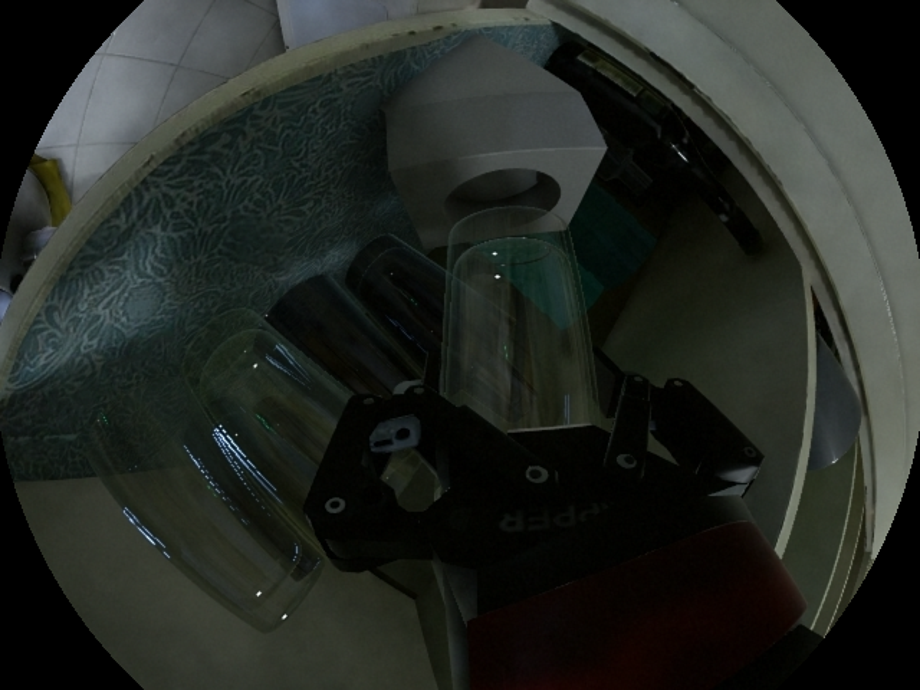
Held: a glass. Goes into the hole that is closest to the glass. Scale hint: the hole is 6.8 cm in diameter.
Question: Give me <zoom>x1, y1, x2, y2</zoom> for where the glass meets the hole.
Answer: <zoom>310, 150, 680, 520</zoom>
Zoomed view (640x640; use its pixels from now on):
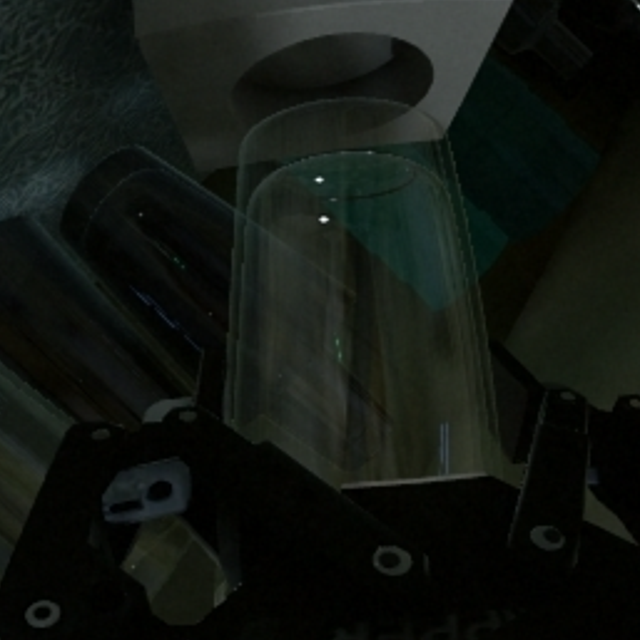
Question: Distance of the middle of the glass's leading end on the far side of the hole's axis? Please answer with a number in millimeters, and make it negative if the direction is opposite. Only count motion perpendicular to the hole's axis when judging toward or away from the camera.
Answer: -5.7
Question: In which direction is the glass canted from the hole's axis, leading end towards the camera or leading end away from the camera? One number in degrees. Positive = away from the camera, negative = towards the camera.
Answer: -1
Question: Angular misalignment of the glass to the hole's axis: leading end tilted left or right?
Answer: Right
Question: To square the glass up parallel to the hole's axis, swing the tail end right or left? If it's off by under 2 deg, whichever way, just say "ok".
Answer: Right
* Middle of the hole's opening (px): (333, 94)
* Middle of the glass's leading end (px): (343, 140)
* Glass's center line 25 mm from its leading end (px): (349, 217)
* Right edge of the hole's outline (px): (434, 76)
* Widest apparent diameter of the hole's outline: 207 px
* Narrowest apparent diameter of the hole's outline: 103 px
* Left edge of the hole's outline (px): (233, 117)
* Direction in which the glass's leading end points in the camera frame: [-0.04, -1.00, 0.07]
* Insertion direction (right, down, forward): [-0.14, -0.98, 0.11]
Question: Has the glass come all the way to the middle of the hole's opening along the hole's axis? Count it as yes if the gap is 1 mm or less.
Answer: No
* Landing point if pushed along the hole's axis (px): (330, 86)
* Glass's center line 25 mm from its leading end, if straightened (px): (359, 215)
